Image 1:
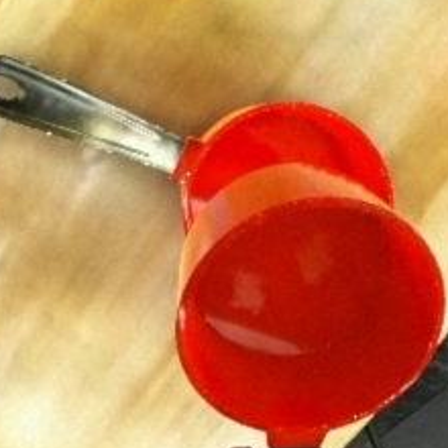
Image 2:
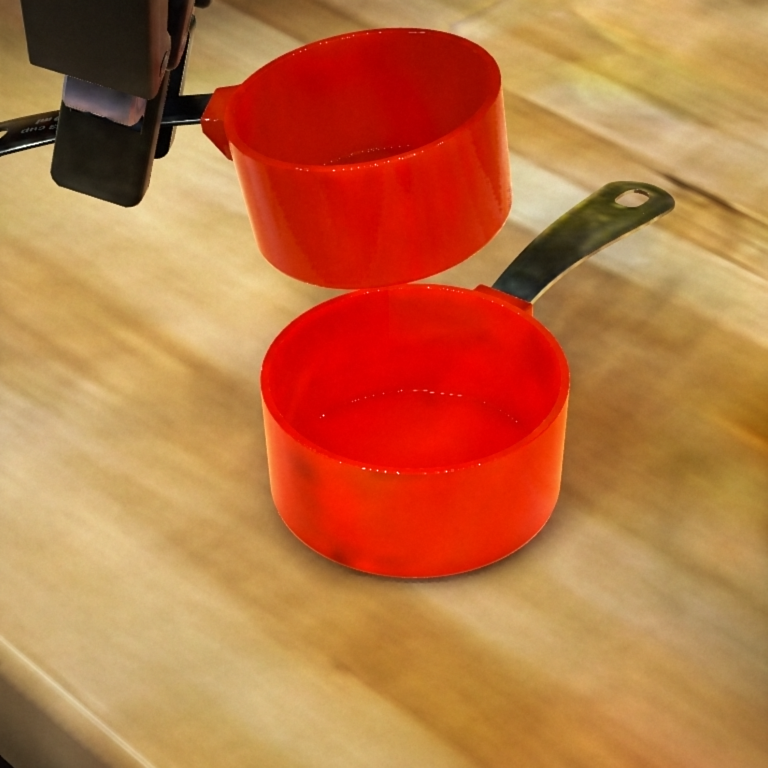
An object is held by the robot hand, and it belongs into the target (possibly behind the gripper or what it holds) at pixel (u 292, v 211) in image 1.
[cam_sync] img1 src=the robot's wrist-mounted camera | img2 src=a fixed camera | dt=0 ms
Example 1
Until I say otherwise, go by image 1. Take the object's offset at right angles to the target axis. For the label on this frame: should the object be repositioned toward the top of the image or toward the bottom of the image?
Top
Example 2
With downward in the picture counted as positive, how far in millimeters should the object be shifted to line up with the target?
-8.5 mm
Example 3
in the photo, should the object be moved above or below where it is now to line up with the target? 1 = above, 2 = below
1
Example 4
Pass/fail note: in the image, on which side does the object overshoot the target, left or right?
Left
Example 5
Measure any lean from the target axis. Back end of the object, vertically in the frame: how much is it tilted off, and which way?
8.8°, down
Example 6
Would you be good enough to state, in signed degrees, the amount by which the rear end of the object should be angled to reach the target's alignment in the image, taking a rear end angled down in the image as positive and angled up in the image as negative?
-8.8°
